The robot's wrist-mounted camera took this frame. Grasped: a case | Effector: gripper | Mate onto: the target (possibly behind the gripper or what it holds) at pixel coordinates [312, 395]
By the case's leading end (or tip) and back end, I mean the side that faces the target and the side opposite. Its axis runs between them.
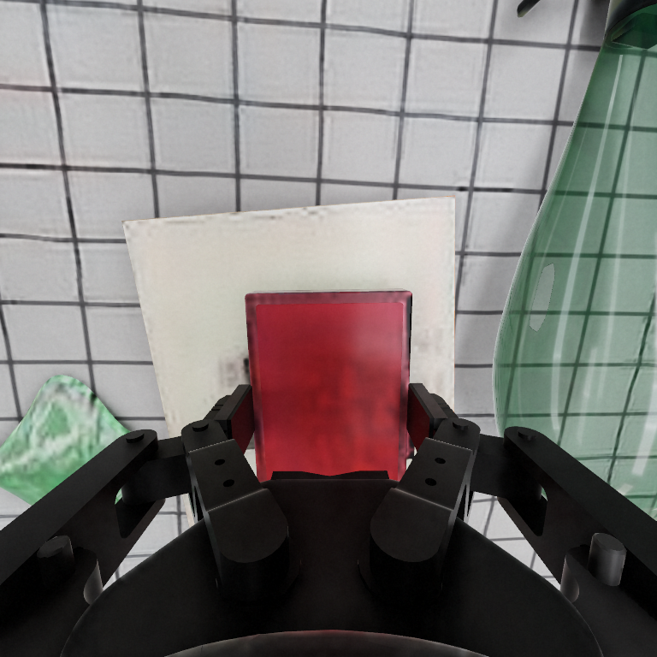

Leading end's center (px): (330, 408)
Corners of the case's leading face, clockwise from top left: (251, 290), (406, 288), (398, 510), (265, 511)
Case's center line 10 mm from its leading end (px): (330, 418)
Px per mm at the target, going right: 1.8
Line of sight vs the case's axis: 26.1°
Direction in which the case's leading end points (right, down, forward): [0.00, -0.20, 0.98]
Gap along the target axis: 18.9 mm
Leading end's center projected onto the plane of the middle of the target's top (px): (327, 393)

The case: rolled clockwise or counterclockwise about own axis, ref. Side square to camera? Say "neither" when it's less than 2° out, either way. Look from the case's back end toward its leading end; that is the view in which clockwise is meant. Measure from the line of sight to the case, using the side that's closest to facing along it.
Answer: neither

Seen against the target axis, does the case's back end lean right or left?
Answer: Left

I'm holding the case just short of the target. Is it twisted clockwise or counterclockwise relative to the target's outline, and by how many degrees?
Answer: Clockwise, 4.2 degrees.

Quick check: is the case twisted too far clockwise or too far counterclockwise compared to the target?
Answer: clockwise
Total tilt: 4.3°
